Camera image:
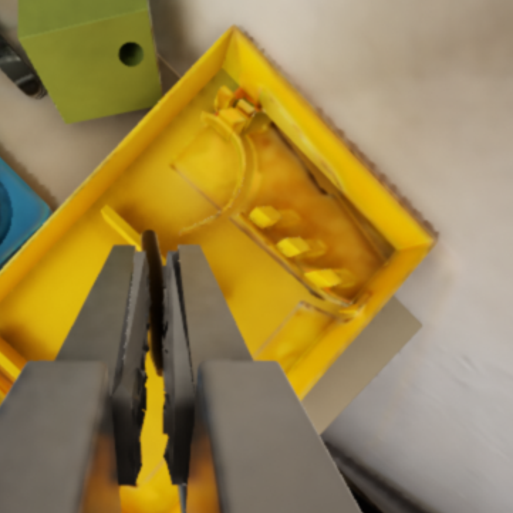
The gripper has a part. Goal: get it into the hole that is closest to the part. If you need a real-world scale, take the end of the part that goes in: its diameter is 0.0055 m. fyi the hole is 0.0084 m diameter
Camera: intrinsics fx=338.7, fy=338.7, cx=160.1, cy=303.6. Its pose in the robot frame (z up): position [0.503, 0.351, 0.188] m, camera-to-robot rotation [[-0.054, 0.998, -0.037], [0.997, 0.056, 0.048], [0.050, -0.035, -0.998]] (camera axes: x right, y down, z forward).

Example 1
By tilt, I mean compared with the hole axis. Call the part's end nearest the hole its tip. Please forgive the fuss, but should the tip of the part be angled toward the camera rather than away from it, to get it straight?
Yes
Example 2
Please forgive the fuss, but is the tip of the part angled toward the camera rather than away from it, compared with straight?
No
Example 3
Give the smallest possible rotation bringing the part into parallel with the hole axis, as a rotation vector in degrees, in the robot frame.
[-4, 26, 0]
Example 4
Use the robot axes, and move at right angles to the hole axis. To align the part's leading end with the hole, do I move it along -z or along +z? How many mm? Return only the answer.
-z, 3 mm
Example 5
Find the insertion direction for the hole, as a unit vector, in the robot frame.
[-0.97, -0.14, -0.21]
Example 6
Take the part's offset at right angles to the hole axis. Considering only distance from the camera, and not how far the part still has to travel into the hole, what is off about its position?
It is too close to the camera
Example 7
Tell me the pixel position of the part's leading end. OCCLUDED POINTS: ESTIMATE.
(148, 235)
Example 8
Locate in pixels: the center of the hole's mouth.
(131, 54)
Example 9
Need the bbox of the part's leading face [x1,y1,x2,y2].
[140, 228, 156, 242]
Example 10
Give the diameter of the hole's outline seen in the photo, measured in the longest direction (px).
25 px
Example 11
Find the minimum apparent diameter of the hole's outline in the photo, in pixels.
24 px
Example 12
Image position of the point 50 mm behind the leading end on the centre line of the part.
(172, 409)
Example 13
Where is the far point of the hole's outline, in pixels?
(132, 66)
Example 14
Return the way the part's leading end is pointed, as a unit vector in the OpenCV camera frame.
[-0.11, -0.76, 0.64]
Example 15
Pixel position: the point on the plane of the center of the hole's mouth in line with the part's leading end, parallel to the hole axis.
(129, 46)
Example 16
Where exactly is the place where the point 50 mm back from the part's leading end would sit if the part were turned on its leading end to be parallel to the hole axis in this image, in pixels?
(167, 426)
